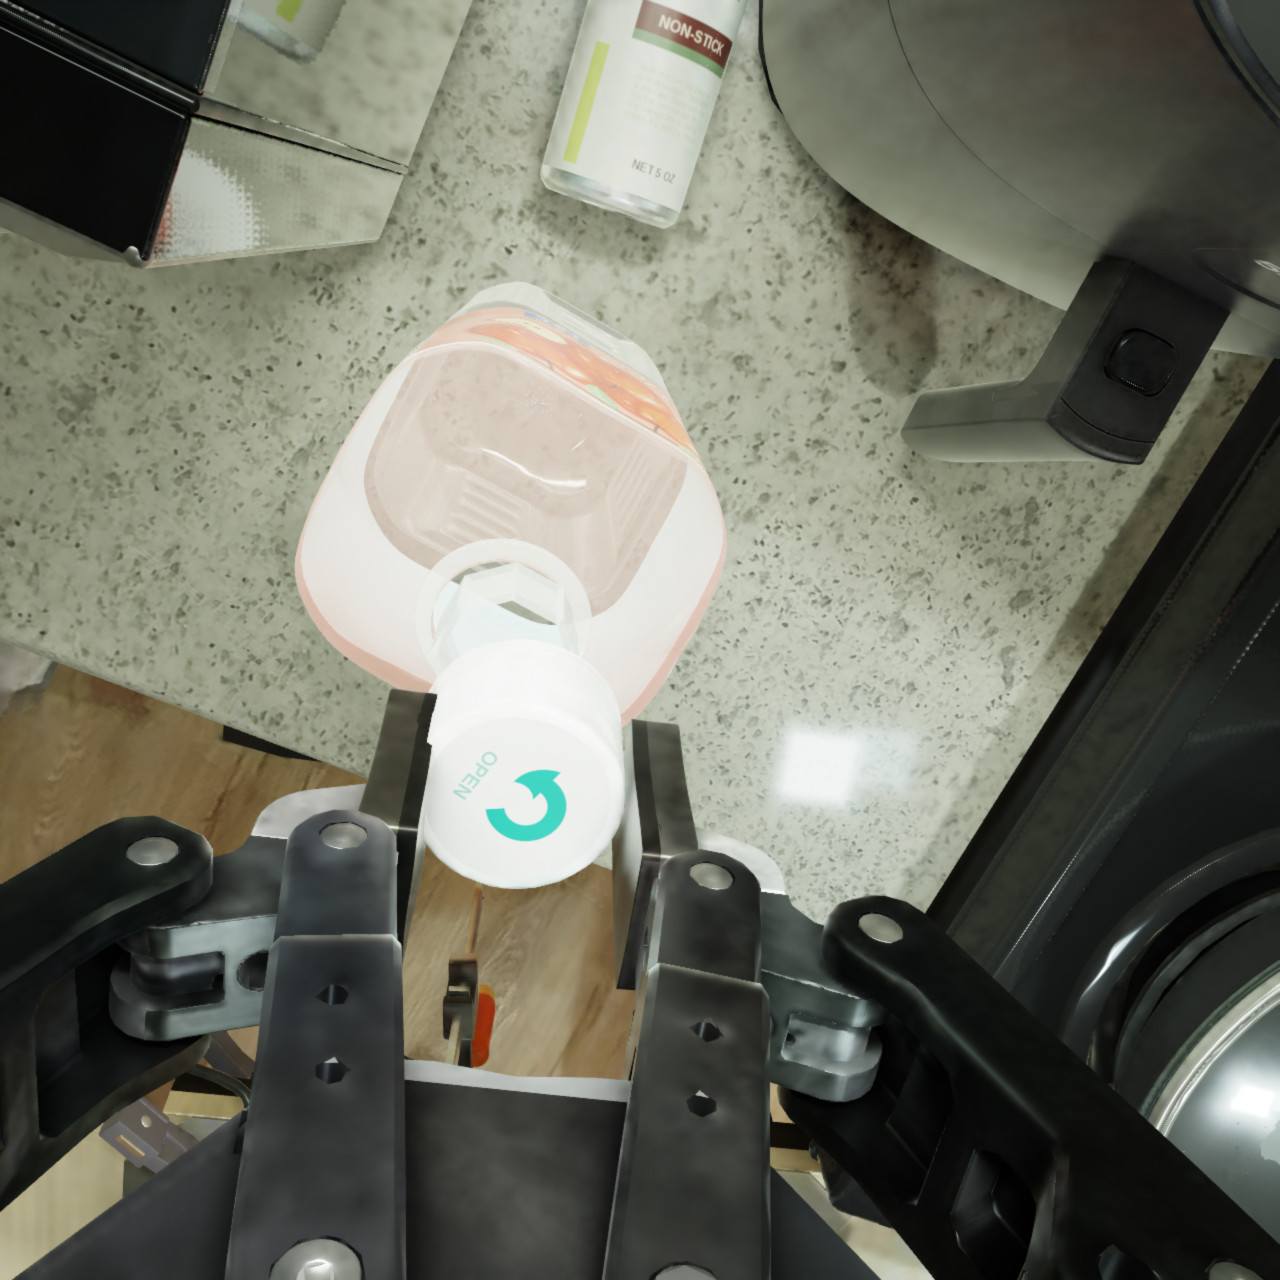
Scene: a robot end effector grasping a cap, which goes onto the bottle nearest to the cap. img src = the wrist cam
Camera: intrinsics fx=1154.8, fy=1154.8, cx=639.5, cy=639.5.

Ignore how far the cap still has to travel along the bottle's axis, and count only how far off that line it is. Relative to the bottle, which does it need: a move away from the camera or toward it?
toward

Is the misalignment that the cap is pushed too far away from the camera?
Yes

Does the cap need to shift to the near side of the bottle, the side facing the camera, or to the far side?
near

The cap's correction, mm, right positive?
-3.7 mm

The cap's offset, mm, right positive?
3.7 mm

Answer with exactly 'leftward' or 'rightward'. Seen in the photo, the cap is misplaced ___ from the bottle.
rightward
